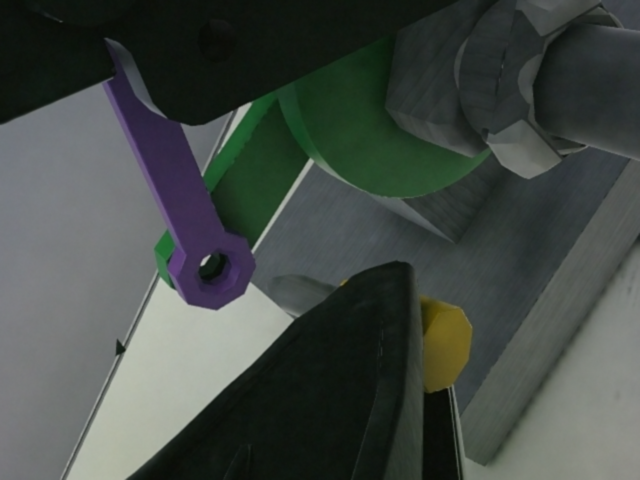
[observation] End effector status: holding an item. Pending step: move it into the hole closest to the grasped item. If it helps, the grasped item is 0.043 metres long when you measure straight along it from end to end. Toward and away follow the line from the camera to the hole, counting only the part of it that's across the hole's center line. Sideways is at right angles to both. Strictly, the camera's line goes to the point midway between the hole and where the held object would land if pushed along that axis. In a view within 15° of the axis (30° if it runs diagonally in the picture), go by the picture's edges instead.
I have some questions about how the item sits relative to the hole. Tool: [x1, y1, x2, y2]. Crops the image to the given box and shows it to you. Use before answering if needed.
[130, 160, 330, 360]
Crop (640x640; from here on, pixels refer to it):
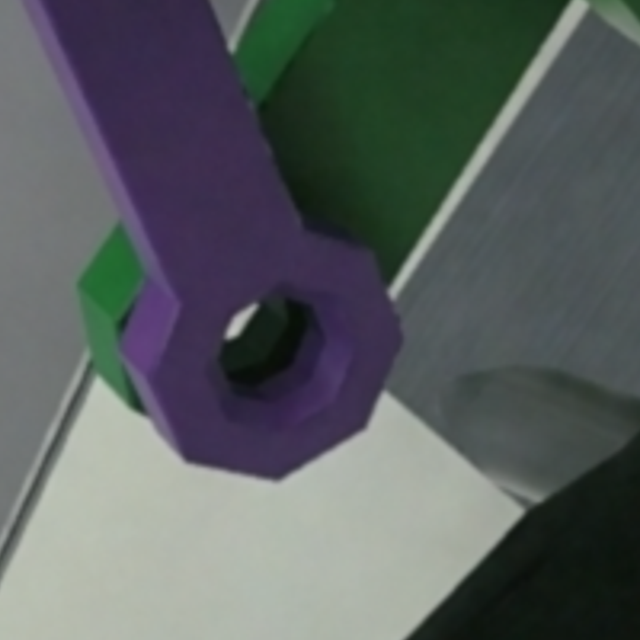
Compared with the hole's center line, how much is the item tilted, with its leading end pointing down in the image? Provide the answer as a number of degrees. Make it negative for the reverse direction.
12
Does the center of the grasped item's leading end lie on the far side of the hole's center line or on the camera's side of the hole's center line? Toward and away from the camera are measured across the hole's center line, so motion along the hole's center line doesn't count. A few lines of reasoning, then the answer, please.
Leading end at [451, 398], hole at [280, 357]
Gap along the axis ≈ 23.5 mm
Pushed straight in, it lands at [287, 269]
Its miss has a component of 51.0 px towards the camera
Scale that way ≈ 12.29 px/mm
Offset = 51.0 / 12.29 = 4.1 mm
Answer: camera's side
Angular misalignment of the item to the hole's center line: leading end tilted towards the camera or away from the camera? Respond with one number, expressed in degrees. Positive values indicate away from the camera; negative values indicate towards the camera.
-3
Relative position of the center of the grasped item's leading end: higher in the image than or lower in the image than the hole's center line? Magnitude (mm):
higher, 4.9 mm
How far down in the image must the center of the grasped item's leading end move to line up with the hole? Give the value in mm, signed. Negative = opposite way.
4.9
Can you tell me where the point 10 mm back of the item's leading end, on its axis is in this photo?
[559, 439]
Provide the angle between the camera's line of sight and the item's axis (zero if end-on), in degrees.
42 degrees
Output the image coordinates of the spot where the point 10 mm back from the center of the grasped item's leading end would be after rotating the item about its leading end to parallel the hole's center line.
[534, 463]
